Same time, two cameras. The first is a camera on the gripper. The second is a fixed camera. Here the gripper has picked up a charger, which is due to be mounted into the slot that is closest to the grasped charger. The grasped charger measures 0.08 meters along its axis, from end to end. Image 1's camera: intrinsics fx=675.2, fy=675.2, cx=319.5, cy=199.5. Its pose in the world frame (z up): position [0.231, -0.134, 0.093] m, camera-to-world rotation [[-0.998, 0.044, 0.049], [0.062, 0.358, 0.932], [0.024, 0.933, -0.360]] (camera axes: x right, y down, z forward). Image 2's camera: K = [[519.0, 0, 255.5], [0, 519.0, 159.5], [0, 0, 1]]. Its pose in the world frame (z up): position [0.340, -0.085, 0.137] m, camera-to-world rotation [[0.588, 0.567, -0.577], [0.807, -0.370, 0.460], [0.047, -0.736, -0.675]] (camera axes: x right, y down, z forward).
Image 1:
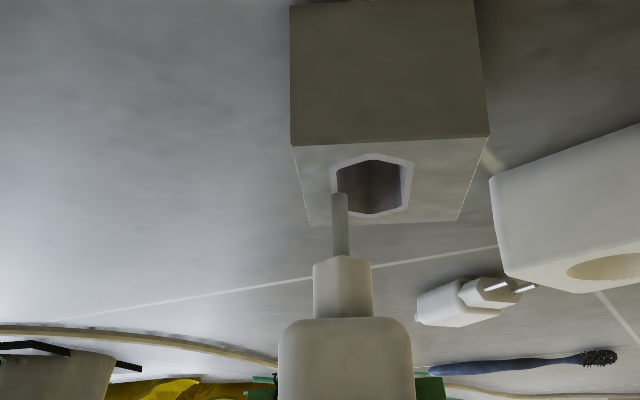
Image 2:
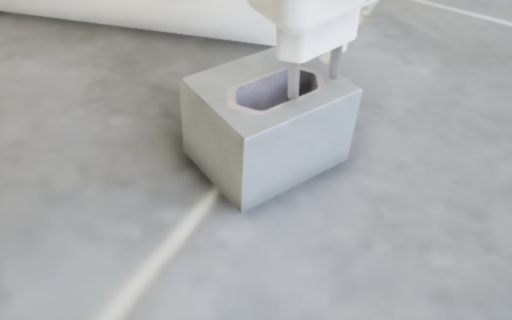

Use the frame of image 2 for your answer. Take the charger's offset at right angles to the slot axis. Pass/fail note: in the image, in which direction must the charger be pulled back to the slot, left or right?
Left
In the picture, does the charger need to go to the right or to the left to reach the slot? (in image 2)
It needs to go to the left.
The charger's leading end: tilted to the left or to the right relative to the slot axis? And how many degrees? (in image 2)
Right, 4 degrees
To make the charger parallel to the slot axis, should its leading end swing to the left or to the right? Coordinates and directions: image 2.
Left
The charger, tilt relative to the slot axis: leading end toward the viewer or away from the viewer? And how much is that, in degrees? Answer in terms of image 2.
Away, 4 degrees
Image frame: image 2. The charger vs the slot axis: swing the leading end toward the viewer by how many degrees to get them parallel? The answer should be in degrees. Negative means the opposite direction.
4
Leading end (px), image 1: (340, 212)
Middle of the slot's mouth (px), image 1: (371, 189)
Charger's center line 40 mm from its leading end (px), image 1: (346, 375)
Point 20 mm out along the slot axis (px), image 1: (375, 272)
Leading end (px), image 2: (314, 86)
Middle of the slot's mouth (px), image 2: (277, 88)
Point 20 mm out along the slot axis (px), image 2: (281, 36)
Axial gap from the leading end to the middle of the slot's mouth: 2 mm
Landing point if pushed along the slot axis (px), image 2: (313, 90)
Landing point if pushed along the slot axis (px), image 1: (339, 205)
